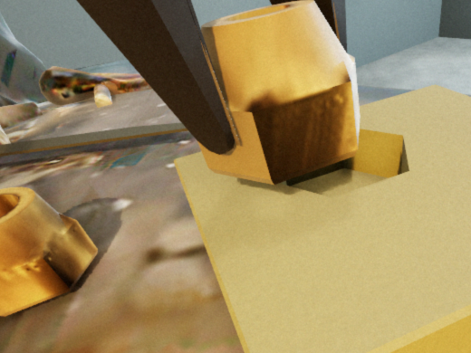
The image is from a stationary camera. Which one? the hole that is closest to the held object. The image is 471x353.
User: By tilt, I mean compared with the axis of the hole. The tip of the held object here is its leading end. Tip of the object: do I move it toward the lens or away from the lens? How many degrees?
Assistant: Away from the lens, 2°
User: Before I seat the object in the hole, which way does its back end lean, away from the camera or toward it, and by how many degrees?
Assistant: Away from the camera, by 2 degrees.
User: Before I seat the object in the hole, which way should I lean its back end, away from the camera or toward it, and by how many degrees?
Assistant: Toward the camera, by 2 degrees.
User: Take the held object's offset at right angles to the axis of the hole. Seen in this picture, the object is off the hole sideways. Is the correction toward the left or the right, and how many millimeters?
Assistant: Toward the right, 8.8 mm
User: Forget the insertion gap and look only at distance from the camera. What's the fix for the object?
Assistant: Move it away from the camera.
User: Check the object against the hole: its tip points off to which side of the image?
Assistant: Right
